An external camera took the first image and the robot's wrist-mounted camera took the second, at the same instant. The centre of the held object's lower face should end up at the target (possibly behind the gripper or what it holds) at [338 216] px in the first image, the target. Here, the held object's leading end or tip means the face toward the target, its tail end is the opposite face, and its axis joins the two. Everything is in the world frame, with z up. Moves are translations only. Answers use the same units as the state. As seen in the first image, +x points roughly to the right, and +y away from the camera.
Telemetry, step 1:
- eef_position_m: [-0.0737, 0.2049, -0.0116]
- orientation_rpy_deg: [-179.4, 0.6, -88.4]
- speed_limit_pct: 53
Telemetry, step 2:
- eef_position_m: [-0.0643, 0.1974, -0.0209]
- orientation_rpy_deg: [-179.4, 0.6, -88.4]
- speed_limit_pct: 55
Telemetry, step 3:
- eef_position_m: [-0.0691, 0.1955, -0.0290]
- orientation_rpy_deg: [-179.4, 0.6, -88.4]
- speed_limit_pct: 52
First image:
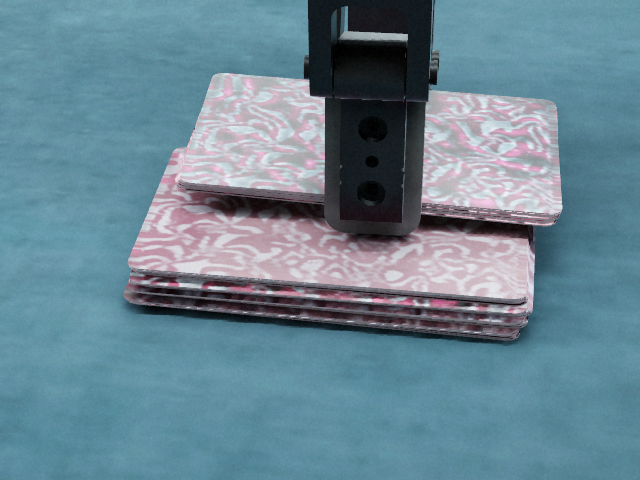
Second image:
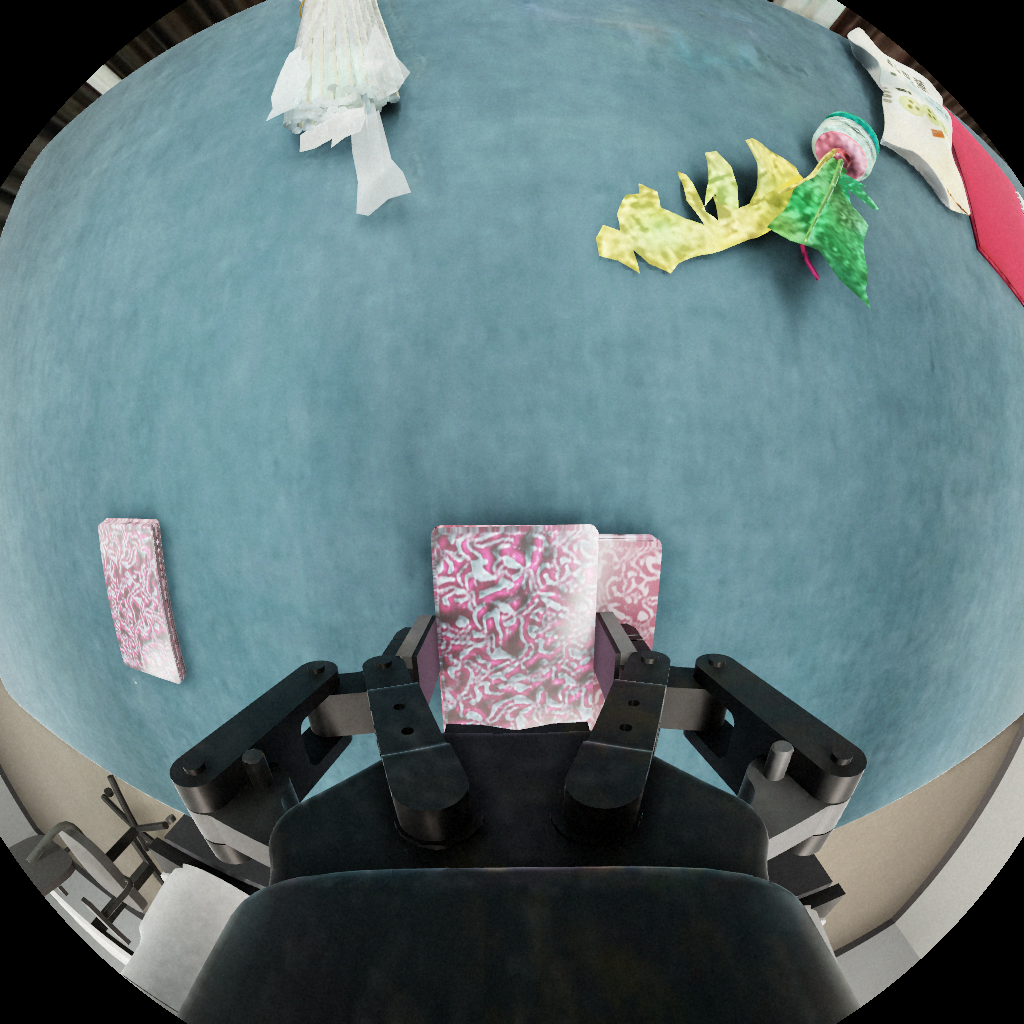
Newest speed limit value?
52%

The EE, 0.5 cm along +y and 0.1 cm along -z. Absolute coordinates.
[-0.0691, 0.2005, -0.0300]
